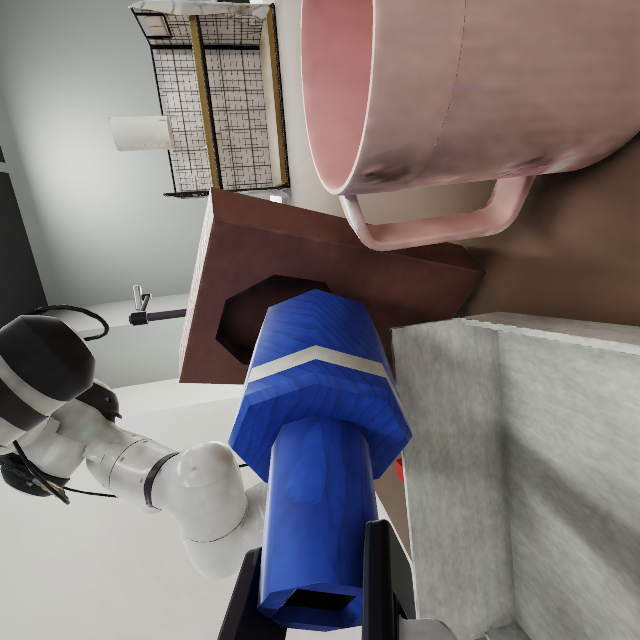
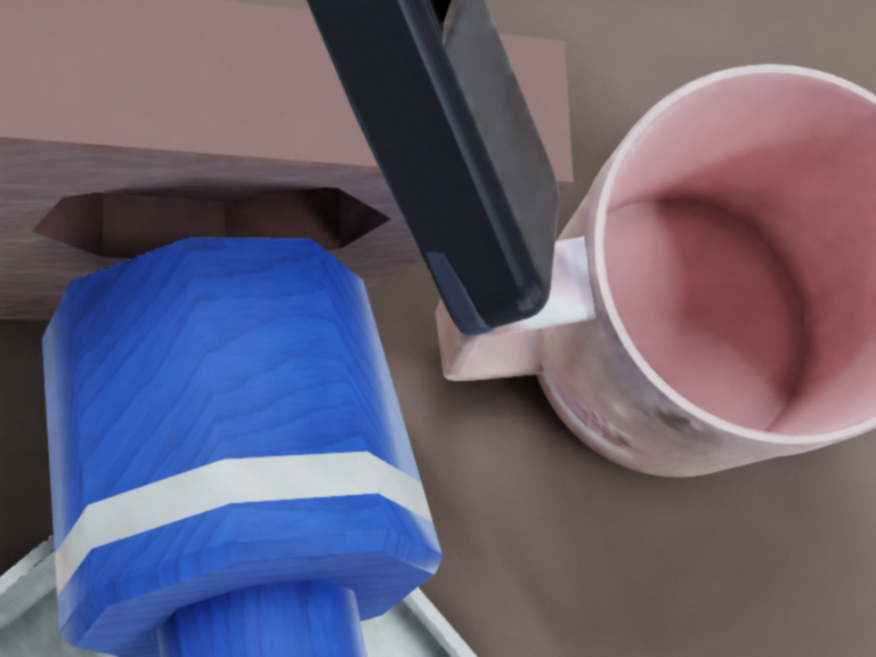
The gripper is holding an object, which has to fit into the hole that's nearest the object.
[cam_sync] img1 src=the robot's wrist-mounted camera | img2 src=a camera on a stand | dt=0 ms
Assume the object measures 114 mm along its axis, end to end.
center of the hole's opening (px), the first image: [281, 326]
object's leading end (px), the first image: [318, 341]
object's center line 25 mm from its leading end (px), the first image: [318, 376]
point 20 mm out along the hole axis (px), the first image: [288, 354]
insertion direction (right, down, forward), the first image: [-0.24, -0.68, 0.69]
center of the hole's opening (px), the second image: [212, 225]
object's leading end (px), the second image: [203, 307]
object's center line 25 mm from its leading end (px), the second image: [224, 424]
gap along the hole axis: 12.7 mm
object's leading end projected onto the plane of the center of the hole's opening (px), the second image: [202, 245]
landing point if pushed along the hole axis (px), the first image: [312, 324]

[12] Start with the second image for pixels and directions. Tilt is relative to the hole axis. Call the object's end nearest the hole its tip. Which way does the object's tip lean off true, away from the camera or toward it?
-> Away

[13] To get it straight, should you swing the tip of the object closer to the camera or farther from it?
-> closer

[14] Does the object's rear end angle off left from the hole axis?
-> no

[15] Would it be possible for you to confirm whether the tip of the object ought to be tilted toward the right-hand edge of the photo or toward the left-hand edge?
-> It ought to be tilted toward the right-hand edge.

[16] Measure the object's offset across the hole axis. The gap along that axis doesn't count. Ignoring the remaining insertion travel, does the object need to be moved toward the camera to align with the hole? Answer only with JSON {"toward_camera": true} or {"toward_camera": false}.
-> {"toward_camera": true}

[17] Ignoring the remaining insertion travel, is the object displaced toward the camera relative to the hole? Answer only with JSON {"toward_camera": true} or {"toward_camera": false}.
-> {"toward_camera": false}

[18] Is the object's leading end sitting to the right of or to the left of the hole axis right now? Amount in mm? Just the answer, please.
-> 2.0 mm left

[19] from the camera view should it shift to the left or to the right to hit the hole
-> to the right

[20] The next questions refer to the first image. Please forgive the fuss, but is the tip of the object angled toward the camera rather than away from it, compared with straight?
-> No

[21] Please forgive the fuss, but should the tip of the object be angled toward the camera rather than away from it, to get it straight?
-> Yes

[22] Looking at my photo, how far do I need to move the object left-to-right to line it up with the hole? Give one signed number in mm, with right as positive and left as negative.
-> -15.8 mm

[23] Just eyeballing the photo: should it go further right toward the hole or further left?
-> It should go further left.
